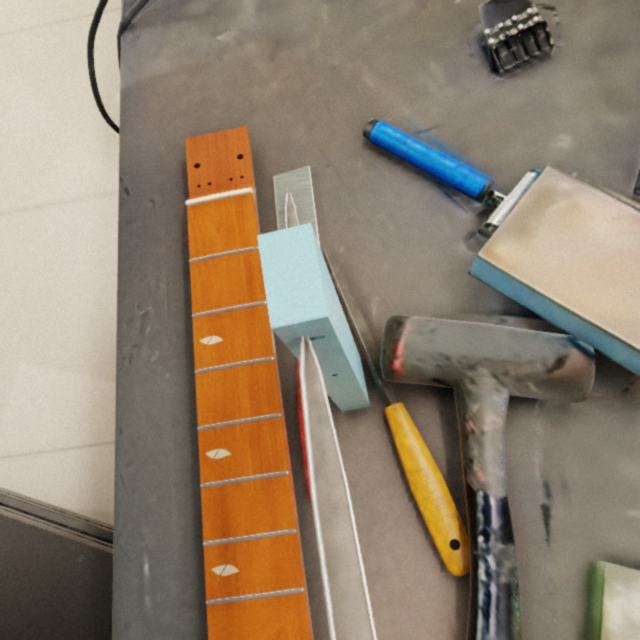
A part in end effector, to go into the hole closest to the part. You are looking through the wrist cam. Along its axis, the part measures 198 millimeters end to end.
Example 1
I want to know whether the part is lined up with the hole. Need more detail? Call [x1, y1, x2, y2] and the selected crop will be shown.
[200, 300, 370, 470]
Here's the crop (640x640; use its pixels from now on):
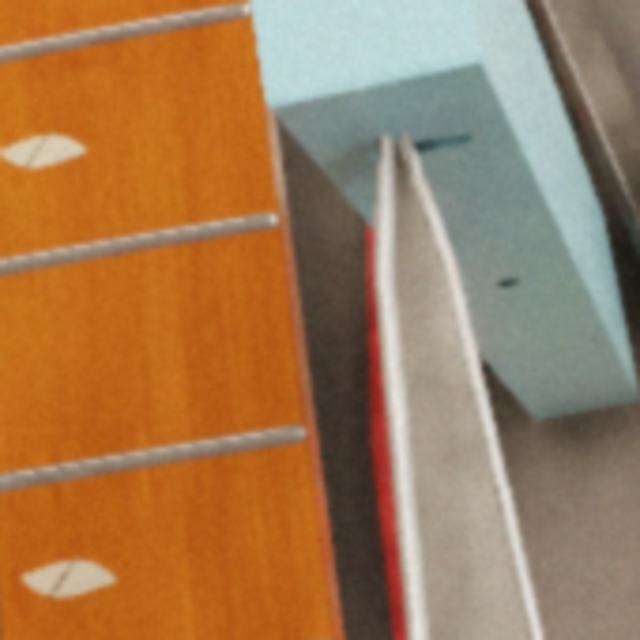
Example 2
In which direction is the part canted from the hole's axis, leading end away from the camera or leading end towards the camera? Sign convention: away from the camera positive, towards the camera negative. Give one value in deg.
6
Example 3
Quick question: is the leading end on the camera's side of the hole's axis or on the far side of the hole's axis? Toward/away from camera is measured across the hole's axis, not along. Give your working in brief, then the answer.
Leading end at (392, 137), hole at (420, 146)
Gap along the axis ≈ 0.5 mm
Pushed straight in, it lands at (391, 131)
Its miss has a component of 19.9 px towards the camera
Scale that way ≈ 3.9 px/mm
Offset = 19.9 / 3.9 = 5.1 mm
=> camera's side
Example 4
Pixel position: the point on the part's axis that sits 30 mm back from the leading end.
(455, 522)
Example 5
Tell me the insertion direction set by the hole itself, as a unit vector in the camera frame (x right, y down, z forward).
[-0.17, -0.93, 0.33]
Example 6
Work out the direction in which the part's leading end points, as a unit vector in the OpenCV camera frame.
[-0.16, -0.89, 0.43]
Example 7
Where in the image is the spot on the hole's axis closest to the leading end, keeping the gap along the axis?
(421, 152)
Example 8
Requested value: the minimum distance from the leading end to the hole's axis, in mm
5.5 mm
